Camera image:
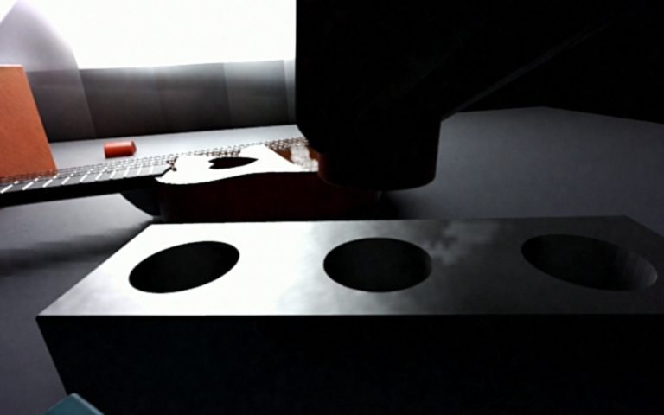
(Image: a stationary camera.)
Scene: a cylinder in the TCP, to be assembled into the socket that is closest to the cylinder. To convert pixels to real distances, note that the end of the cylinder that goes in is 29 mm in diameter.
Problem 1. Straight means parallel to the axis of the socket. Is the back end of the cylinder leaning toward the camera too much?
No

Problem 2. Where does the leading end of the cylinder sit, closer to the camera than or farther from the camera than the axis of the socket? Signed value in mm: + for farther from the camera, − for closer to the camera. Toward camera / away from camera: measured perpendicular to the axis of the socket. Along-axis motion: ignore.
+1

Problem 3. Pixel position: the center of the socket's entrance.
(377, 261)

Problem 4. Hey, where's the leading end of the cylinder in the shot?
(375, 176)

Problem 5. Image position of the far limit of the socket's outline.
(377, 237)

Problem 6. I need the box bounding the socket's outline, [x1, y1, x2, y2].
[322, 237, 433, 292]

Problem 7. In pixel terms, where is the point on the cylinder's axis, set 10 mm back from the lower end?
(377, 135)

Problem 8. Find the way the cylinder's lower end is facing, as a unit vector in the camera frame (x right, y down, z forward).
[0.00, 0.95, 0.33]

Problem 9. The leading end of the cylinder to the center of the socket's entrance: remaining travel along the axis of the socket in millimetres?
24 mm

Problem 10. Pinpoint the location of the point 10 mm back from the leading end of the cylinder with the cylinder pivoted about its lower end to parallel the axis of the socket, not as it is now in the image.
(375, 136)

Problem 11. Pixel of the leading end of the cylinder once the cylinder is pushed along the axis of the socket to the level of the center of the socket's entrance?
(376, 260)

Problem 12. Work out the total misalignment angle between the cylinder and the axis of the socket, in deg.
4 degrees
